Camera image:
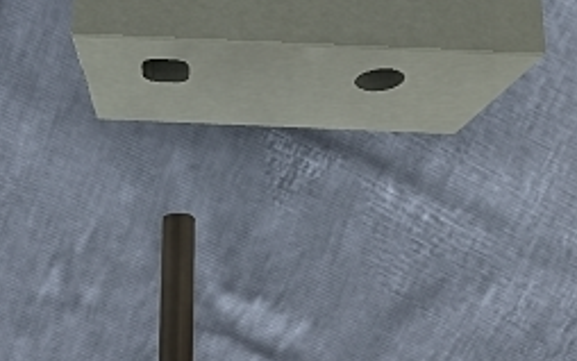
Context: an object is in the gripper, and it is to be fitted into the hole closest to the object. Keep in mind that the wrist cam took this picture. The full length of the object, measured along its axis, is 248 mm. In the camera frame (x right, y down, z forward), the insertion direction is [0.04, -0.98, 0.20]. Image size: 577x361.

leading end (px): (178, 216)
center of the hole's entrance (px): (165, 71)
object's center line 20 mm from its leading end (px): (176, 321)
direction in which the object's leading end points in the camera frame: [0.02, -0.98, 0.22]
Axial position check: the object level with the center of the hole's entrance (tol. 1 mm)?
no
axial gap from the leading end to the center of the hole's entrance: 32 mm
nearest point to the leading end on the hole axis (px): (158, 219)
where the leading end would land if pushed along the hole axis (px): (185, 65)
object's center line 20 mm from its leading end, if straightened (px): (173, 321)
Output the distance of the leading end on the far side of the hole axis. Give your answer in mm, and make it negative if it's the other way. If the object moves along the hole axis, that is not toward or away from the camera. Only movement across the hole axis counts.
-3
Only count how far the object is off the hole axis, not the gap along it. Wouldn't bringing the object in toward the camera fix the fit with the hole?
No
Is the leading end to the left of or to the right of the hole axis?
right
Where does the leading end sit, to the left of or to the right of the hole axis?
right
